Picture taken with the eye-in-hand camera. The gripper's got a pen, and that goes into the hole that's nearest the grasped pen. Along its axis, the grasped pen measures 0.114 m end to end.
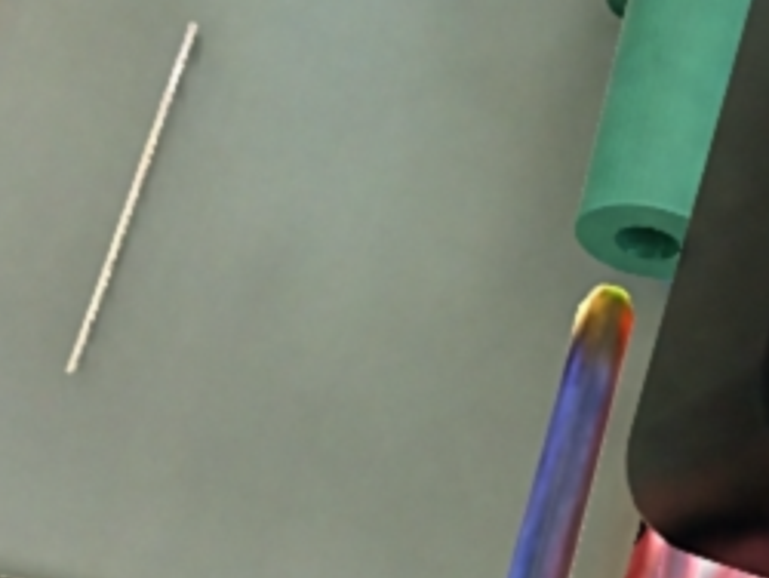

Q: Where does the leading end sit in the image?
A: (611,292)
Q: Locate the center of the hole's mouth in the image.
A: (647,243)
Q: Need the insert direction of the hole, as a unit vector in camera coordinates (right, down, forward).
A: [0.20, -0.87, 0.45]
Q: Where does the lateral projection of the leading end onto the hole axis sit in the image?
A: (638,286)
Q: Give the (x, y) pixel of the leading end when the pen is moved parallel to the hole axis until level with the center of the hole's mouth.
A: (621,249)
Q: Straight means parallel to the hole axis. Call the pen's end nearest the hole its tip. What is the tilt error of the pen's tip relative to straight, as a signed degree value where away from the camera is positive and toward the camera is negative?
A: -4°
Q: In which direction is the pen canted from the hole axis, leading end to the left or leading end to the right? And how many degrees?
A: 2° right
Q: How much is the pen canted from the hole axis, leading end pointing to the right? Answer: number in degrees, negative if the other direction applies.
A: 2
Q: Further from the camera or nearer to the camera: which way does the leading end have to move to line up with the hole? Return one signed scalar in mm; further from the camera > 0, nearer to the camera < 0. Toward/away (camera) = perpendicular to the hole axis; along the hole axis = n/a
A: -3.8
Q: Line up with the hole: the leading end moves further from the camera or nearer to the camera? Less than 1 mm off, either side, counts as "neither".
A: nearer
